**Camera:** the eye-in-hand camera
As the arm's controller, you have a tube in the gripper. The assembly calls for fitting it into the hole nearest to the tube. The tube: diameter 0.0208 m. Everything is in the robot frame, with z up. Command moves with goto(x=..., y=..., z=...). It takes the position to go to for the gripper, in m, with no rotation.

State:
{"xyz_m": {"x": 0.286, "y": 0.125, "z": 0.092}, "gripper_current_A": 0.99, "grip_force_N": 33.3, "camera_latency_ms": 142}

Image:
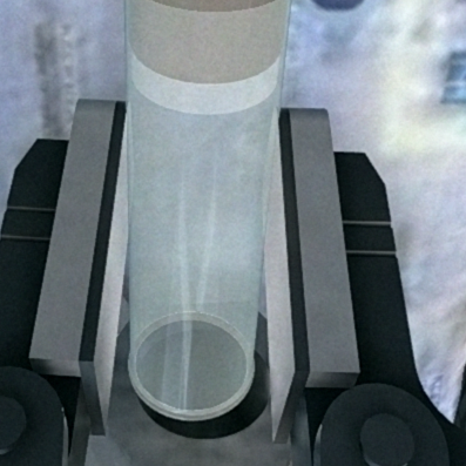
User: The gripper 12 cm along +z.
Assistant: goto(x=0.286, y=0.125, z=0.212)
